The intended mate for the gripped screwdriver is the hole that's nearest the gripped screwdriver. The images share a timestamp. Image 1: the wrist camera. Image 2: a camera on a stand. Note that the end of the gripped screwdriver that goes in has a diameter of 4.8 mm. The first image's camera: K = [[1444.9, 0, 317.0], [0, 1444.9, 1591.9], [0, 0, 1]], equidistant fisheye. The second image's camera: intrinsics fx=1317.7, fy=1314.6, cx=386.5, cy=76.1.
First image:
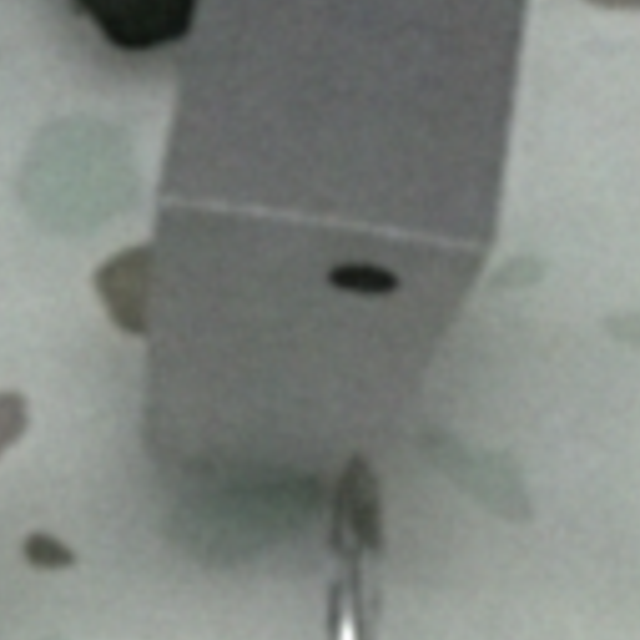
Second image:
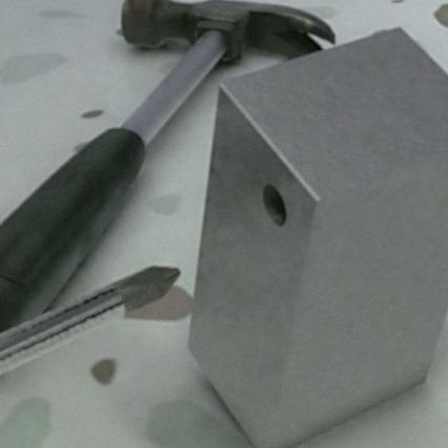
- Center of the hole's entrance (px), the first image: [362, 279]
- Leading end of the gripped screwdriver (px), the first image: [358, 454]
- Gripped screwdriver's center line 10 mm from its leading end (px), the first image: [356, 552]
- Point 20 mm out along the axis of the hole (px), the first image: [334, 467]
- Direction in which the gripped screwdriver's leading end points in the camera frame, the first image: [0.02, -0.93, -0.37]
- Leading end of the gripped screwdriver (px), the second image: [178, 271]
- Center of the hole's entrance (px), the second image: [274, 205]
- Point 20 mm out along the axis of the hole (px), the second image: [152, 251]
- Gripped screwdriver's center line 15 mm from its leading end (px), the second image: [86, 314]
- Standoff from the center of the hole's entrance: 0.017 m
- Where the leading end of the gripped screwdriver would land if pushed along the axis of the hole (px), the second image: [279, 232]
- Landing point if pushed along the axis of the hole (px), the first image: [381, 300]
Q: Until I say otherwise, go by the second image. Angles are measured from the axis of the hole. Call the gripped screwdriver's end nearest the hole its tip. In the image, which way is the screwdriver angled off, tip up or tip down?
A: Tip up
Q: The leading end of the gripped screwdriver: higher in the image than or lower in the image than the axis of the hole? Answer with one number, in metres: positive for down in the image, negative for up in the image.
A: 0.004
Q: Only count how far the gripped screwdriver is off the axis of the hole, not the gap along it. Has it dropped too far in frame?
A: Yes
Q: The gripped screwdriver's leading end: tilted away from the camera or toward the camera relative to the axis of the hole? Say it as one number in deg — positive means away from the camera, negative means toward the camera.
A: 5
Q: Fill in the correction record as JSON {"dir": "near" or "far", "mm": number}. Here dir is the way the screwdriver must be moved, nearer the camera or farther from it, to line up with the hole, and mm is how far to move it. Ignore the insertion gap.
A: {"dir": "near", "mm": 2}
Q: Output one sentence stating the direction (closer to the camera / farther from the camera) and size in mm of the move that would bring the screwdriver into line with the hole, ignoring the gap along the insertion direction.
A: Move it 2 mm closer to the camera.
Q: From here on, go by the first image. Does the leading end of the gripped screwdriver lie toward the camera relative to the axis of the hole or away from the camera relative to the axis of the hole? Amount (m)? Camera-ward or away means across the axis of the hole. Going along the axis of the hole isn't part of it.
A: 0.004 m away
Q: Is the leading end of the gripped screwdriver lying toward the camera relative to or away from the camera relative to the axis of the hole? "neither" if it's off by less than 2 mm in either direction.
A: Away
